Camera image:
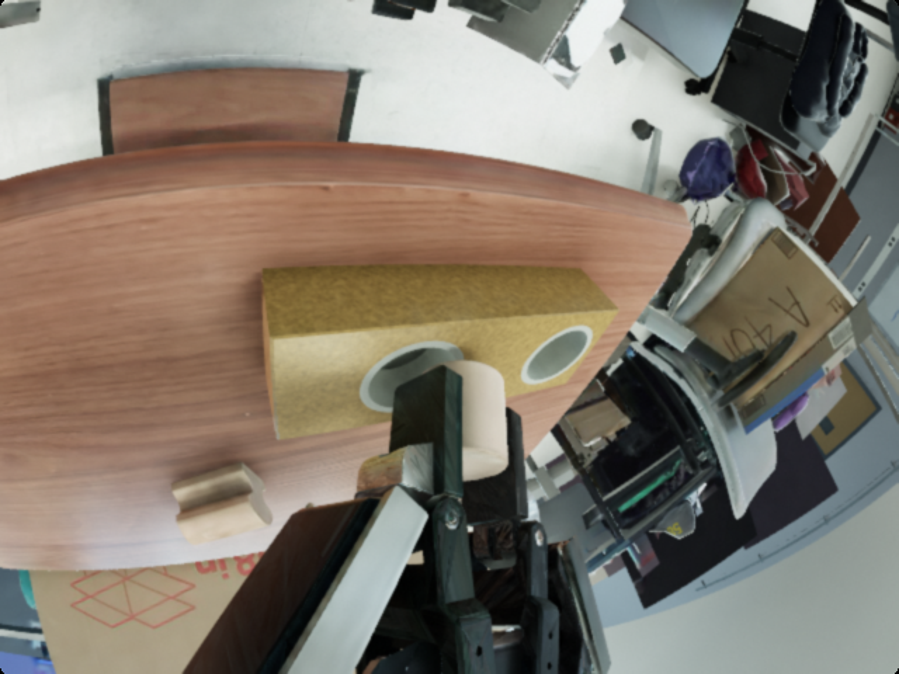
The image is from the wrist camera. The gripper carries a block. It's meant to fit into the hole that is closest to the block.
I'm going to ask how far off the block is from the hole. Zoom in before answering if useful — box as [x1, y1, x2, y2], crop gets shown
[310, 220, 600, 510]
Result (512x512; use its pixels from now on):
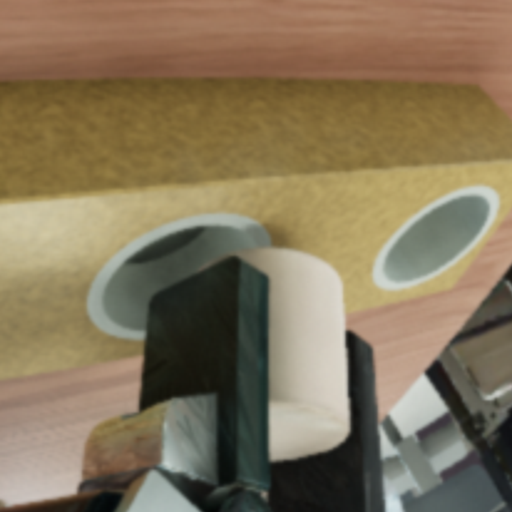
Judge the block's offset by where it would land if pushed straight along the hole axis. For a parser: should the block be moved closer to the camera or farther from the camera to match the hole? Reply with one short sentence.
It should be moved closer to the camera.
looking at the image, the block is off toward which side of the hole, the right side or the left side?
the right side
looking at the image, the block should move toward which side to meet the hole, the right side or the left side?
the left side
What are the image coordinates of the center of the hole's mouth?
(182,282)
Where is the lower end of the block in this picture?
(266,289)
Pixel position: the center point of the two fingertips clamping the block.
(267,318)
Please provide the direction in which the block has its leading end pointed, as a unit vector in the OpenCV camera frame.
[0.02, -0.78, 0.63]
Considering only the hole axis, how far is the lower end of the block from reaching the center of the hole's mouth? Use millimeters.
6.6 mm
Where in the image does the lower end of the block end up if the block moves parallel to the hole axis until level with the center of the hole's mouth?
(252,263)
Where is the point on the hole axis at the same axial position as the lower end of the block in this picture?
(195,309)
